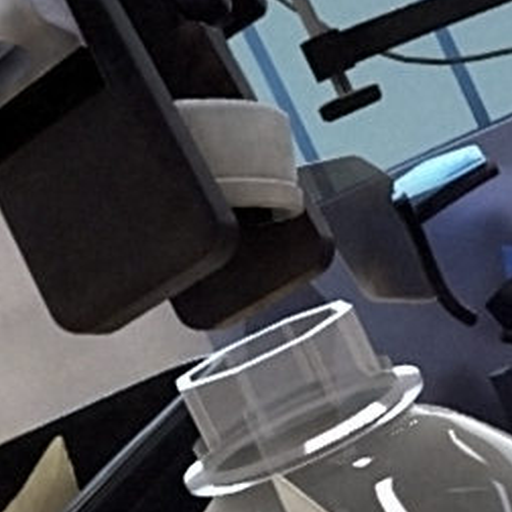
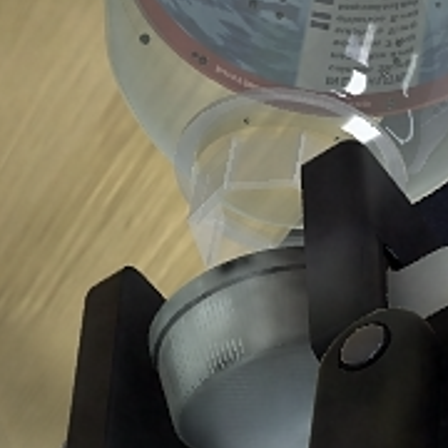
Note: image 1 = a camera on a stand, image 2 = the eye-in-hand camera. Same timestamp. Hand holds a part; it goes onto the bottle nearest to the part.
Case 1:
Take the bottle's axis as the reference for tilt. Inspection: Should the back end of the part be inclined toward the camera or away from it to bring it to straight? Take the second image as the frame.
The back end should be inclined 3° toward the camera.
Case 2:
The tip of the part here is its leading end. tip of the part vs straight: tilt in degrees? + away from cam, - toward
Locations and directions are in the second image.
-3°
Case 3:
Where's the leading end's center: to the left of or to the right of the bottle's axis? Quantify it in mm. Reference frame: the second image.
Right, 0.5 mm
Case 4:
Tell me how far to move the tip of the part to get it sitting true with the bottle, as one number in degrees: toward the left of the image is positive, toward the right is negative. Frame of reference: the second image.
-22°
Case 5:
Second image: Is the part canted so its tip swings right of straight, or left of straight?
Left
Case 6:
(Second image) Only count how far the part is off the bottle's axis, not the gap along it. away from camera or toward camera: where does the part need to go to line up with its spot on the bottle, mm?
away from camera, 5.2 mm
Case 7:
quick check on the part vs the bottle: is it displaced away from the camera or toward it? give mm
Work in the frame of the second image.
toward the camera, 5.2 mm
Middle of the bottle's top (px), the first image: [261, 343]
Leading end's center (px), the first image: [183, 222]
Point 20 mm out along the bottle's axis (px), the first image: [186, 189]
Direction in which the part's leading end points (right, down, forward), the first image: [0.09, 0.98, 0.16]
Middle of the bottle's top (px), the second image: [278, 240]
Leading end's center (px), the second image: [267, 318]
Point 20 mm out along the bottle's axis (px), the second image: [254, 366]
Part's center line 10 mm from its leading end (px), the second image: [287, 389]
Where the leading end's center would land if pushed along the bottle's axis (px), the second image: [286, 214]
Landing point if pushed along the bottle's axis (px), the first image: [244, 346]
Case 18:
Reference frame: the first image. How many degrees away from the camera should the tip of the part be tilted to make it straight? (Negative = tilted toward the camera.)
8°
